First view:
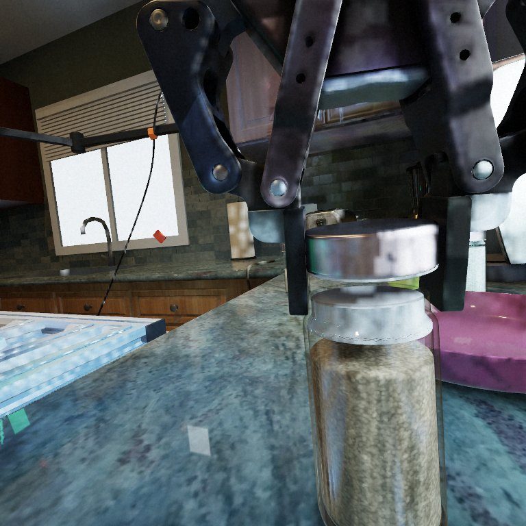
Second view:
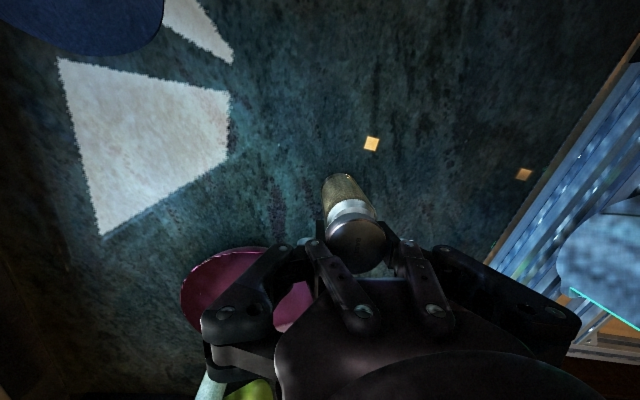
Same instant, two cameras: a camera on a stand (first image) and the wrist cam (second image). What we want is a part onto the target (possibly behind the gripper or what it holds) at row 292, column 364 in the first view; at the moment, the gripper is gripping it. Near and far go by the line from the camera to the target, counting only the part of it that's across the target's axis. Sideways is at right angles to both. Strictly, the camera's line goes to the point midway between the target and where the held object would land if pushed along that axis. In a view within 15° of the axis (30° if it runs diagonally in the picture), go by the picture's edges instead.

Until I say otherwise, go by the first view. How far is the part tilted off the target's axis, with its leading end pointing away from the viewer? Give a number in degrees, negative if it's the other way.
7
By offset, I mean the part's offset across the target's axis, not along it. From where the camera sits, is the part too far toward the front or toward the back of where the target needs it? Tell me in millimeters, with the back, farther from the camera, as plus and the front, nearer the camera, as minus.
+5 mm
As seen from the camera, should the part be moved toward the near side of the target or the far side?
near
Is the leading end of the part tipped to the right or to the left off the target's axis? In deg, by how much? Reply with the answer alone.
0°
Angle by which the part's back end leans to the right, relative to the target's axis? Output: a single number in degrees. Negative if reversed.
0
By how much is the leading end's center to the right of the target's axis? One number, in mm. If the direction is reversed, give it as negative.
1
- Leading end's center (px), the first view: [366, 265]
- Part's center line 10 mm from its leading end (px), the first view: [365, 238]
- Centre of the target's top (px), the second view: [353, 227]
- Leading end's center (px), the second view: [352, 239]
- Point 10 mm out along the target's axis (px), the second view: [356, 235]
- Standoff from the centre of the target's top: 9 mm
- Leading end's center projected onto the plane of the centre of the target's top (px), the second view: [350, 233]
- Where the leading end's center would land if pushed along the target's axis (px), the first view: [368, 289]
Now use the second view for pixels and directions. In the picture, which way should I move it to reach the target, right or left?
right
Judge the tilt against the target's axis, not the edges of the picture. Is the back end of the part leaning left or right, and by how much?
Right, 3°
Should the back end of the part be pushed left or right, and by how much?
Left, 3°
